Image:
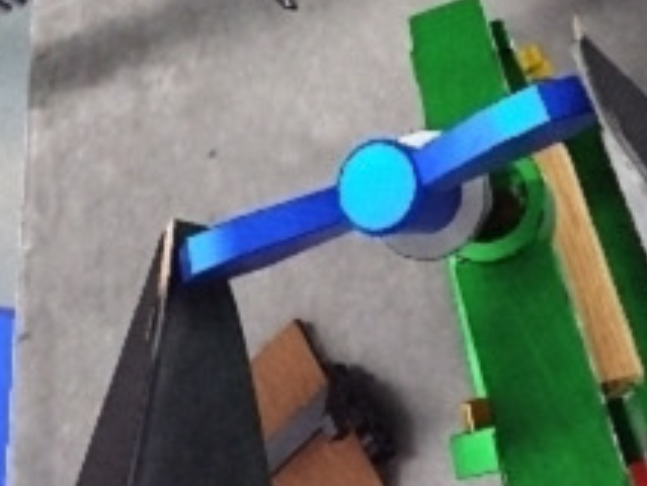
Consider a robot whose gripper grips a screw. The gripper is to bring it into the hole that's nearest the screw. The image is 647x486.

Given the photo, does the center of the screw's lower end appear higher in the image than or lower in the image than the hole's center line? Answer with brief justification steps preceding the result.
Leading end at [469, 199], hole at [483, 196]
Gap along the axis ≈ 4.9 mm
Pushed straight in, it lands at [474, 203]
Its miss has a component of 6.3 px down in the image
Scale that way ≈ 4.24 px/mm
Offset = 6.3 / 4.24 = 1.5 mm
=> Lower
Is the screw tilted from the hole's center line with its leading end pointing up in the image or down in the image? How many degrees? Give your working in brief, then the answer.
Leading end at [469, 199]
50 mm back along its center line: [382, 186]
If it were straight, that would be at [394, 130]
The difference has a component of 53.8 px down in the image
At about 6.0 px/mm, that's 53.8 / 6.0 = 9.0 mm
Its back end leans asin(9.0 / 50) = 10° that way, so its leading end points up in the image
=> Up, 10 deg
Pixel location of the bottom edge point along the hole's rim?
[484, 241]
